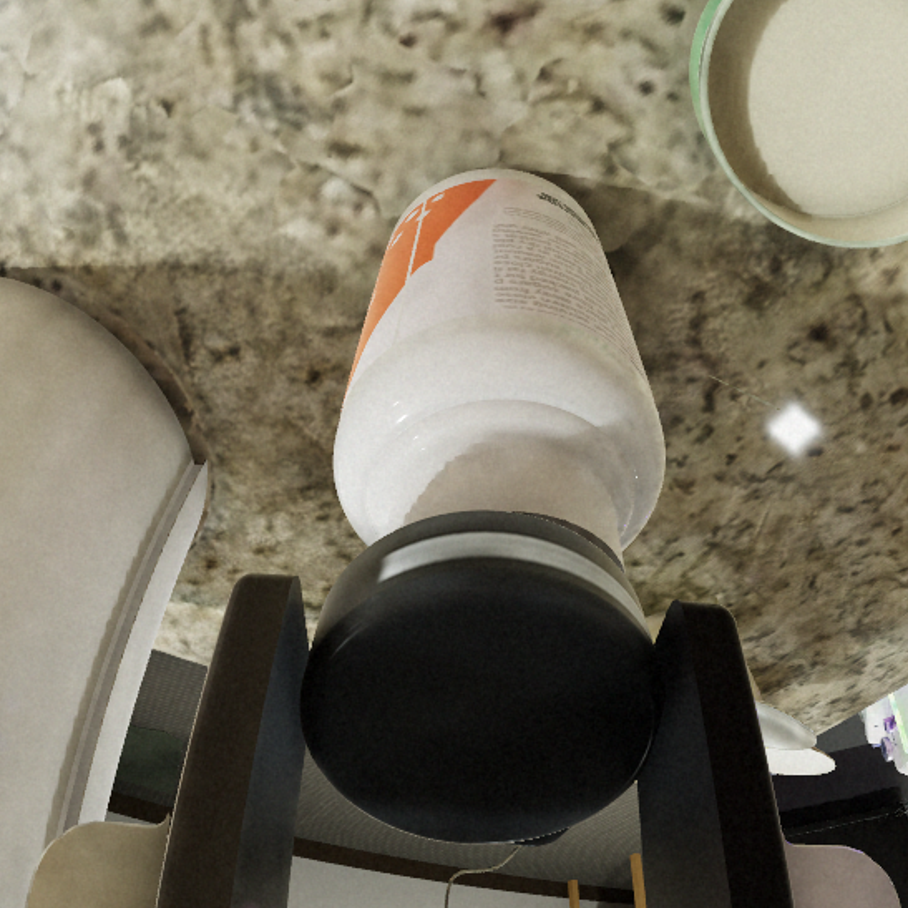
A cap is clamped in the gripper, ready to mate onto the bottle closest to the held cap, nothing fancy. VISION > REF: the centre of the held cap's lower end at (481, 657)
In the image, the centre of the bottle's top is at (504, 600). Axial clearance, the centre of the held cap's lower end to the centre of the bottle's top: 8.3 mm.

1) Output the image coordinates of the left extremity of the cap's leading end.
(319, 662)

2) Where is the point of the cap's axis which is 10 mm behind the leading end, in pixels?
(483, 713)

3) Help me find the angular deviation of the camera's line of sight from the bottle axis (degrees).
52 degrees

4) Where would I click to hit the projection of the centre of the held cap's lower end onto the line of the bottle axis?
(506, 654)

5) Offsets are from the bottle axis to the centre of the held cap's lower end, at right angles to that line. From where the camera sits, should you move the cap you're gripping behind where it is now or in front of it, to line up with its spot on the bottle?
In front

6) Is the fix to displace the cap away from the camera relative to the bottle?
No

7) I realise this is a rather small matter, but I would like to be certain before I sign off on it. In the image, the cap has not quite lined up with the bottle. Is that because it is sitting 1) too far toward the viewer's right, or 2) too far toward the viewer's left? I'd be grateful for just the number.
2

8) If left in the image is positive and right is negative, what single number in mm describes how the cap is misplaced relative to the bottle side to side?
+3.0 mm

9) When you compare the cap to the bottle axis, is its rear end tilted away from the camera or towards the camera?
Towards

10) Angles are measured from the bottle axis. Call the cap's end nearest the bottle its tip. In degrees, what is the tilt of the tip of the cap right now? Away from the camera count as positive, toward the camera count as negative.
+18°

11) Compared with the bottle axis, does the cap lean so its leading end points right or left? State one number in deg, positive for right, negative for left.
-1

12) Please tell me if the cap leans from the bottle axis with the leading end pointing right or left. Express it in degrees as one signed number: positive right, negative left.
-1
